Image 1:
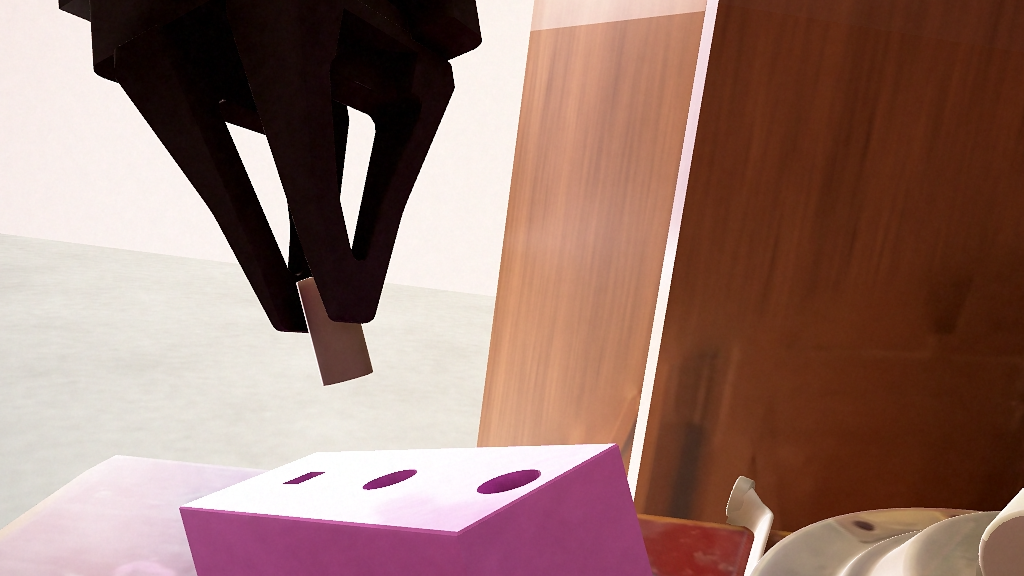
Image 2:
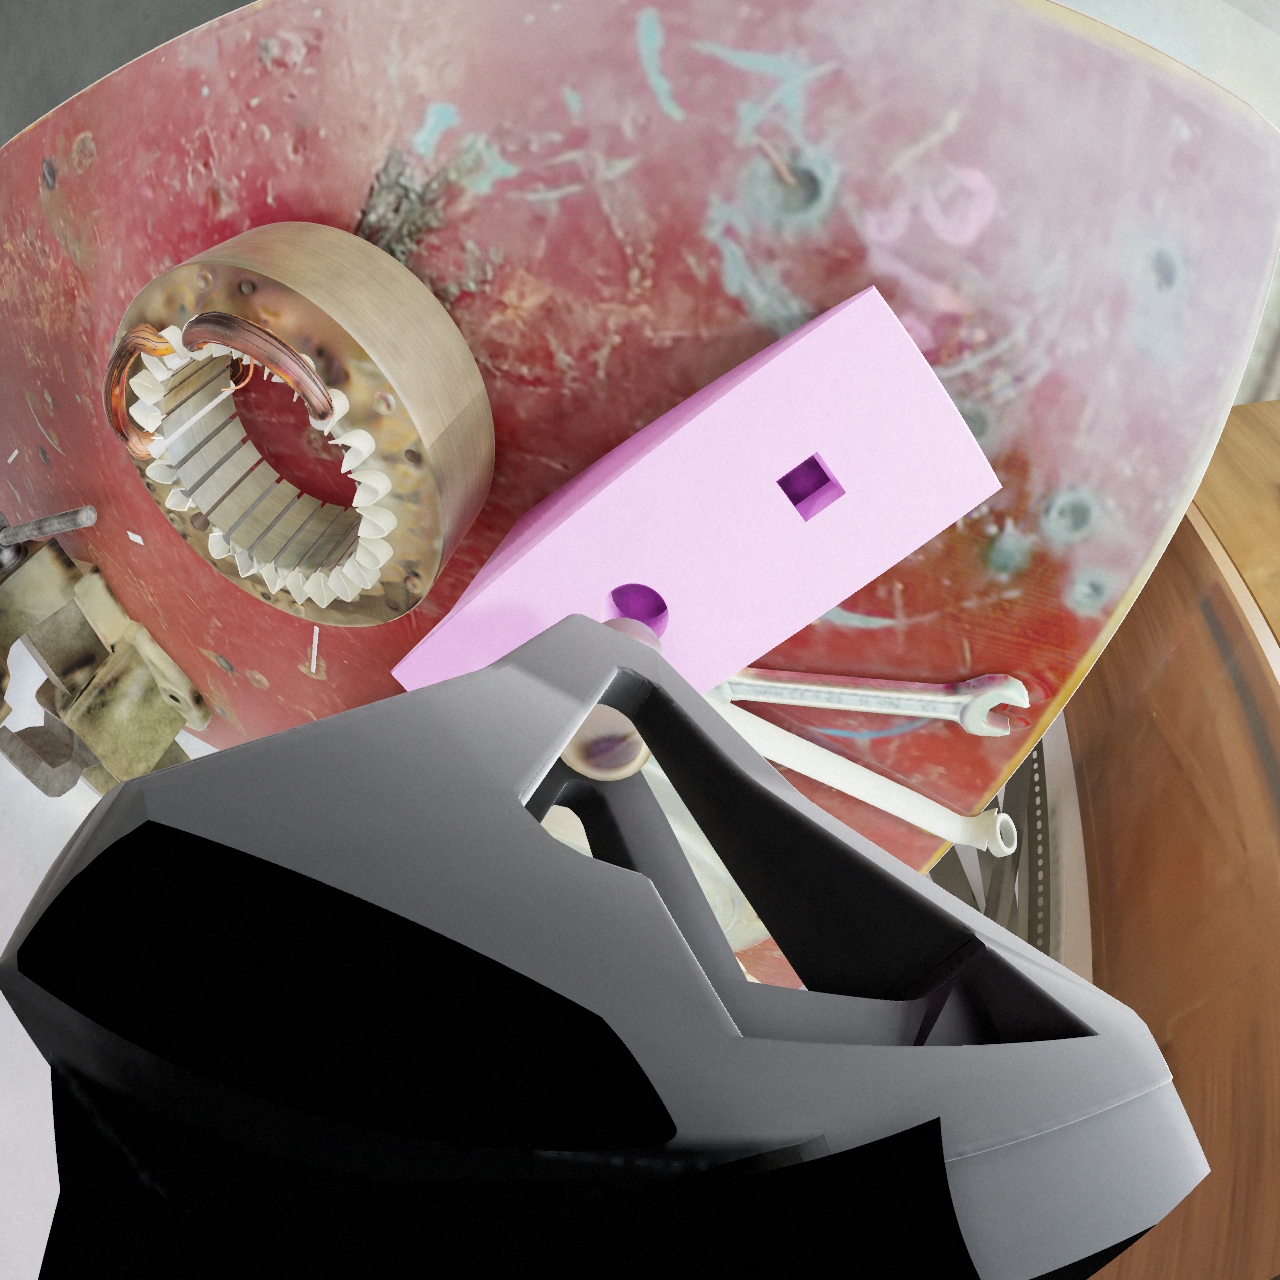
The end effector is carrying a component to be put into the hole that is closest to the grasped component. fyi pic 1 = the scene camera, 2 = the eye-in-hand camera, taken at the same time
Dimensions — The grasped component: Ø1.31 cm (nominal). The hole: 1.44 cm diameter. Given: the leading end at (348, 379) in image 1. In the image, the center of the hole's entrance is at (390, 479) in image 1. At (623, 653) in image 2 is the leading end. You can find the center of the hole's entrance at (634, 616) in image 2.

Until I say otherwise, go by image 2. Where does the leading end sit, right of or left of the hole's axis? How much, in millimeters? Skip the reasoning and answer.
Right, 0.1 mm
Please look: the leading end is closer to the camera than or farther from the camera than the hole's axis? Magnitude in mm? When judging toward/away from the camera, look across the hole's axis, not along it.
Closer, 4.0 mm
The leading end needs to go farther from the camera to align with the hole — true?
Yes
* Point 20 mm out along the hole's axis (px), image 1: (369, 403)
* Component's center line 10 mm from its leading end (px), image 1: (338, 341)
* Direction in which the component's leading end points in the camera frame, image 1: [0.25, 0.97, 0.00]
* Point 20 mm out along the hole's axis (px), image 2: (622, 655)
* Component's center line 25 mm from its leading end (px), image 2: (604, 732)
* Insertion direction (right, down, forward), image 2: [0.10, -0.39, 0.91]
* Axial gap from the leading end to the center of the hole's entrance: 27.4 mm
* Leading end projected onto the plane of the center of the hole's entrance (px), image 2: (639, 599)
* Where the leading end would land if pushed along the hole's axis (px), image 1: (375, 482)
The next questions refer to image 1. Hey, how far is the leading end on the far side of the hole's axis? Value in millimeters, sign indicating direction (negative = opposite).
1.7
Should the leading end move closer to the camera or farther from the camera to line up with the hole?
Closer
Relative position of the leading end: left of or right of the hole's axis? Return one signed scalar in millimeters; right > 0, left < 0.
-3.6
